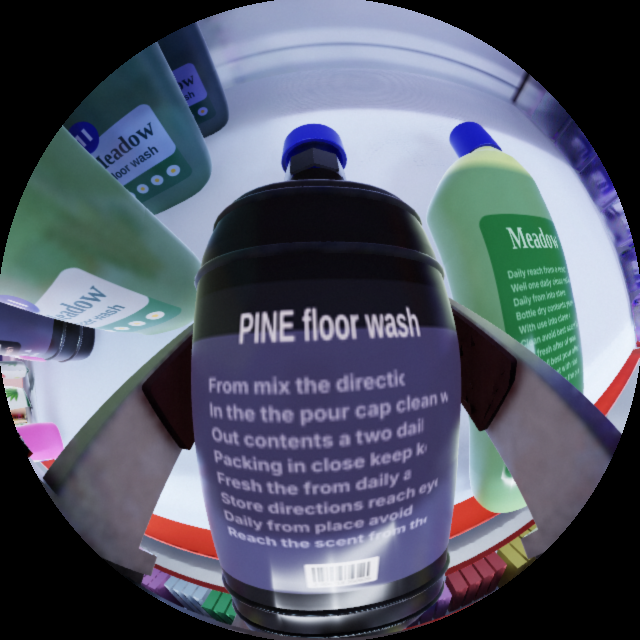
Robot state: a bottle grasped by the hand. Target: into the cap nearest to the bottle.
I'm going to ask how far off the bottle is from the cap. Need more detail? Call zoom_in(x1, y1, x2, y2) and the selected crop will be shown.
zoom_in(170, 60, 480, 370)
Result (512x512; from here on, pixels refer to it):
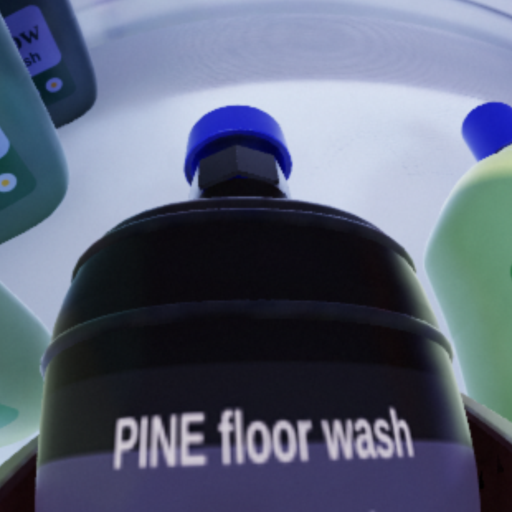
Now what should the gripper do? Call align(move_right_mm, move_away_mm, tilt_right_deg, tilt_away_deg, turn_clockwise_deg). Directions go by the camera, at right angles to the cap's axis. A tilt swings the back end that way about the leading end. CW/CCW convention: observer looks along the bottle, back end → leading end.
align(0.2, 3.4, 1, 9, 0)
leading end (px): [238, 185]
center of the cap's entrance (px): [238, 170]
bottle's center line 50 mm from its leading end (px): [247, 327]
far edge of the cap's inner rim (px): [240, 201]
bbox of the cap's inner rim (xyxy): [190, 134, 285, 200]
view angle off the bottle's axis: 34°
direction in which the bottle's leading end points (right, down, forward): [-0.05, -0.95, 0.31]
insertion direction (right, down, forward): [-0.06, -0.99, 0.15]
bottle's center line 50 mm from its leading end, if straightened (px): [251, 345]
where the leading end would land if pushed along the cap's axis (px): [236, 162]
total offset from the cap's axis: 3.4 mm
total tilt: 9°
